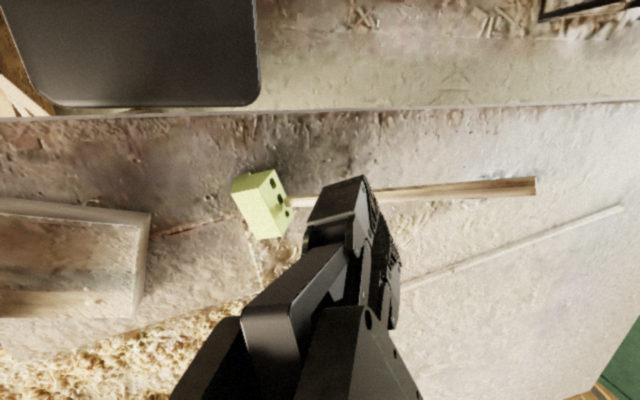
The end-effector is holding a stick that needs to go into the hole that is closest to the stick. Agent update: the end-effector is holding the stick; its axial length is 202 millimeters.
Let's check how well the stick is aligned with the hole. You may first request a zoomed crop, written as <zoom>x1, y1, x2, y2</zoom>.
<zoom>260, 150, 360, 250</zoom>
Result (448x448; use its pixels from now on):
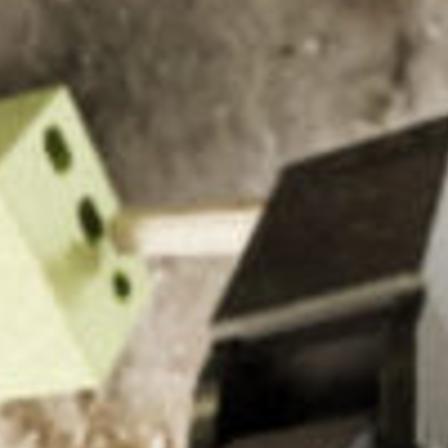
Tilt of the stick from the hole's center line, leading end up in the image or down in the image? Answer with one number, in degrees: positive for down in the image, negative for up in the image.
-4
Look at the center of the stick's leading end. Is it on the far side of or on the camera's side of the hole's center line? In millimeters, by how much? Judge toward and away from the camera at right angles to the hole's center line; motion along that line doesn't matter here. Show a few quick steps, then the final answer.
Leading end at (122, 233), hole at (90, 220)
Gap along the axis ≈ 6.5 mm
Pushed straight in, it lands at (98, 237)
Its miss has a component of 4.4 px away from the camera
Scale that way ≈ 2.08 px/mm
Offset = 4.4 / 2.08 = 2.1 mm
Final answer: Far side, 2.1 mm
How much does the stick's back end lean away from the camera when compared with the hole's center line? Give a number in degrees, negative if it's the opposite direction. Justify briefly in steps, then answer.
If it were straight, the stick would be seen about 62° from end-on
It's seen about 39° from end-on
Its back end leans 62 - 39 = 23° towards the camera, so its leading end points away from the camera
Final answer: -23
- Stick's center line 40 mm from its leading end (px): (242, 225)
